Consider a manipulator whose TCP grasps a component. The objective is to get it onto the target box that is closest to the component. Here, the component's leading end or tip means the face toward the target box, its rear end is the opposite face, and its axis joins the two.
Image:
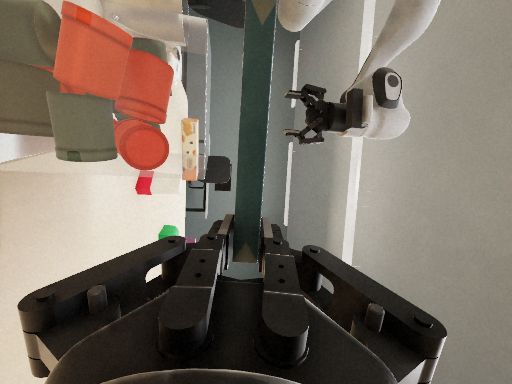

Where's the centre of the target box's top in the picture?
x=208, y=108
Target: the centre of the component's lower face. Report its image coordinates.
x=245, y=143
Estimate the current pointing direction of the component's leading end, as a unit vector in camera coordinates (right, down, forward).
[-1.00, -0.08, 0.02]
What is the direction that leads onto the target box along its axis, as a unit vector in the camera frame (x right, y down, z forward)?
[-0.98, -0.04, -0.19]
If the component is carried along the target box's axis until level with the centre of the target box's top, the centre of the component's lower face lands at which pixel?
x=207, y=140
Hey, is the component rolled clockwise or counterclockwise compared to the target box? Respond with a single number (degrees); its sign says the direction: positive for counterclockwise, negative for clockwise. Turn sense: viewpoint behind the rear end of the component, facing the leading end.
-6
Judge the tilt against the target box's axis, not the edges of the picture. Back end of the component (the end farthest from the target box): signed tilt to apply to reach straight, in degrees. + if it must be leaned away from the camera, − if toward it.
12°
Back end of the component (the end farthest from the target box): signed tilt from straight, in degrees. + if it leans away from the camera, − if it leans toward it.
-12°
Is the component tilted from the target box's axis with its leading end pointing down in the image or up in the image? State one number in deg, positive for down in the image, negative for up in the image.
1
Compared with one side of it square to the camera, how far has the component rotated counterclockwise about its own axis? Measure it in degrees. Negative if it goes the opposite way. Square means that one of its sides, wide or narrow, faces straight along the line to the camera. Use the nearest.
1
